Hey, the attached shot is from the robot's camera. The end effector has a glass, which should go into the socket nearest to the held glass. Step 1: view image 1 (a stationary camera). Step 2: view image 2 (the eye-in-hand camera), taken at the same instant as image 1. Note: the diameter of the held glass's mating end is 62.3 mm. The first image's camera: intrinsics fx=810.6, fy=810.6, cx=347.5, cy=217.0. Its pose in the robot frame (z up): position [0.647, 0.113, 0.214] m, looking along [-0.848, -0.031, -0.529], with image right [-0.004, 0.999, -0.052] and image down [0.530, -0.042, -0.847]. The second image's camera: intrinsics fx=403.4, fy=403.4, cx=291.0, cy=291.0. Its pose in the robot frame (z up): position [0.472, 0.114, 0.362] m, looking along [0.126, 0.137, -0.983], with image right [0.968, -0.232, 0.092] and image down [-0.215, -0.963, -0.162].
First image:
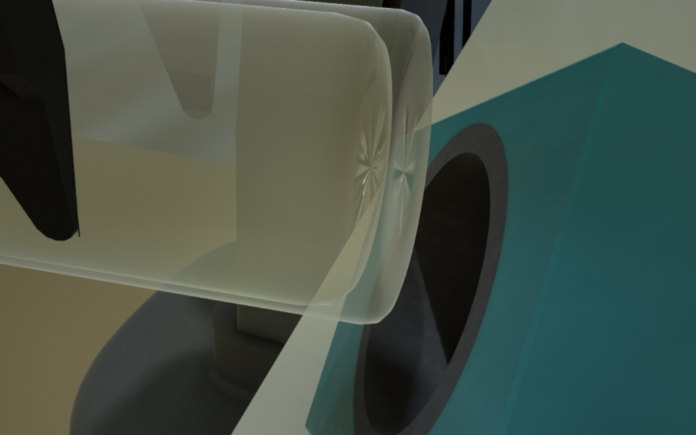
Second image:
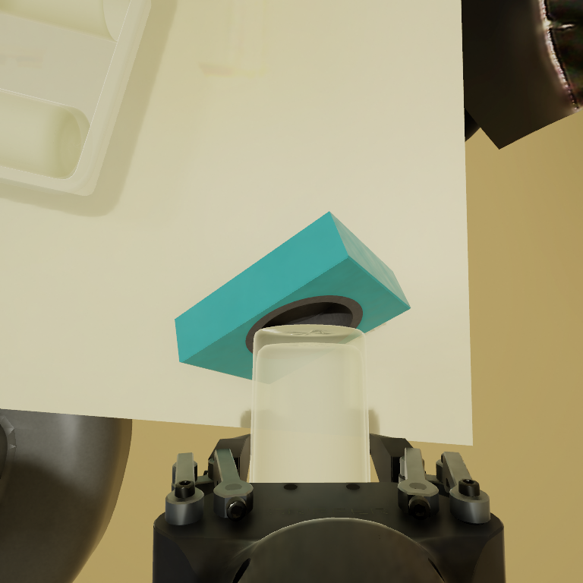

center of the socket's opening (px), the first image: (419, 290)
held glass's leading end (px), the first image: (410, 172)
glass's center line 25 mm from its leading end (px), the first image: (290, 157)
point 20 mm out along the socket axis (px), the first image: (333, 262)
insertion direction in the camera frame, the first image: [0.93, 0.32, 0.19]
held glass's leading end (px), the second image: (309, 330)
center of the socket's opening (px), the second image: (305, 330)
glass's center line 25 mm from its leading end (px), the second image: (309, 376)
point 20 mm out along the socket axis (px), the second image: (314, 359)
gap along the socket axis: 13 mm
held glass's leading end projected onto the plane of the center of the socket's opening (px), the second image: (303, 311)
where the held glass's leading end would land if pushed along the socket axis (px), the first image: (470, 194)
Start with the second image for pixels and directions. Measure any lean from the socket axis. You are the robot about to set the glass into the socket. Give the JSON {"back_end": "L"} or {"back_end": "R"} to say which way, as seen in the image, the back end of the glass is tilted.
{"back_end": "L"}
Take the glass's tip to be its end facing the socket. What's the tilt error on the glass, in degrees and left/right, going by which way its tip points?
17° right
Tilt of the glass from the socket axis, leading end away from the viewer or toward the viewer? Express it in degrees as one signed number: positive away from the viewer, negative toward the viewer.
-19
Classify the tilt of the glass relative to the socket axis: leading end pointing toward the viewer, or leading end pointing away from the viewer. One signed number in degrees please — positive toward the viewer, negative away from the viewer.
19
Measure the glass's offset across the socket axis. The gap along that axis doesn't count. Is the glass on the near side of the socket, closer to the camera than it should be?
Yes
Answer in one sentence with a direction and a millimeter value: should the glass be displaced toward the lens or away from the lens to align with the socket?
It should be displaced 25 mm away from the lens.
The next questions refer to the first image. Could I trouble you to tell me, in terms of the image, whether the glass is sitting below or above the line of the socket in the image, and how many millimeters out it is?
Above, 22 mm
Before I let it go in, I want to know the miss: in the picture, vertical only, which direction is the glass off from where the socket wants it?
Up
